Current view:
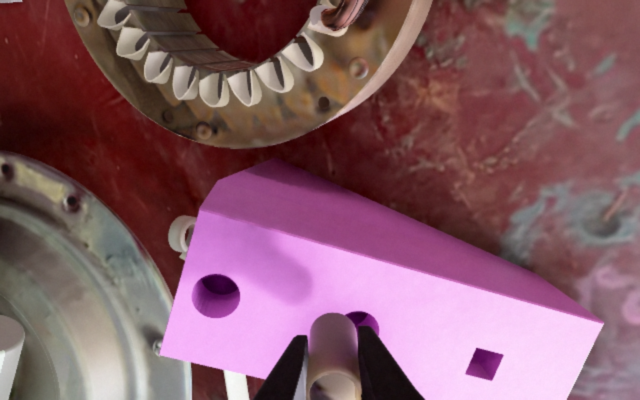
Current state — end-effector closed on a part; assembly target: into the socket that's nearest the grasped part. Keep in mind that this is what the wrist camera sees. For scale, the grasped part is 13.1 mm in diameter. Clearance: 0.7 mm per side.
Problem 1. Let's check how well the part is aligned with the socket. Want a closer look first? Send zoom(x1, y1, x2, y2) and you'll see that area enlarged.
zoom(220, 190, 430, 400)
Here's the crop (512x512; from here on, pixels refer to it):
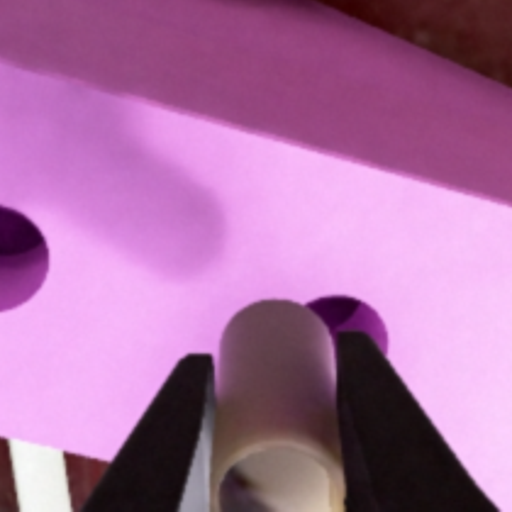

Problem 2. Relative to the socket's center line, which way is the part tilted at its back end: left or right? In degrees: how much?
left, 6°

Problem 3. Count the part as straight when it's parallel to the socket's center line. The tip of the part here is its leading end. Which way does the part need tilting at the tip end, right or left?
Left

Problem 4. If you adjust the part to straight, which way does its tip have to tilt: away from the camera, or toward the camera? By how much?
Toward the camera, 2 degrees

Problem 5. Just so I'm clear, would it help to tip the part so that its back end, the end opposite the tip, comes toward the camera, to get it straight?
No

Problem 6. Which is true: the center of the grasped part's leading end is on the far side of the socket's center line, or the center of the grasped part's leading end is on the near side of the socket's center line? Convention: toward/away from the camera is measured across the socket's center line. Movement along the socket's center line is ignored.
near side

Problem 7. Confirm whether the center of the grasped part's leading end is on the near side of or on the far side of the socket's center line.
near side

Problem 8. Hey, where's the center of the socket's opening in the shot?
(333,346)

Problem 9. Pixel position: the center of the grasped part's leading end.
(275,350)

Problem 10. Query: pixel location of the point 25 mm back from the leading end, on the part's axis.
(277,488)

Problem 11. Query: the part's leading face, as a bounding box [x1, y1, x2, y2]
[219, 297, 332, 400]

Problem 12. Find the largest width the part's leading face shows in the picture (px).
114 px

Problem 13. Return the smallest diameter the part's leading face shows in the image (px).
103 px

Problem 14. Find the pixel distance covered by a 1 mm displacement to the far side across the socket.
6.9

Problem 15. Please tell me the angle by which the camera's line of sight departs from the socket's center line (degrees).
31°

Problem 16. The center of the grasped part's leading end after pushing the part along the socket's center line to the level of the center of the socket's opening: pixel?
(263,295)
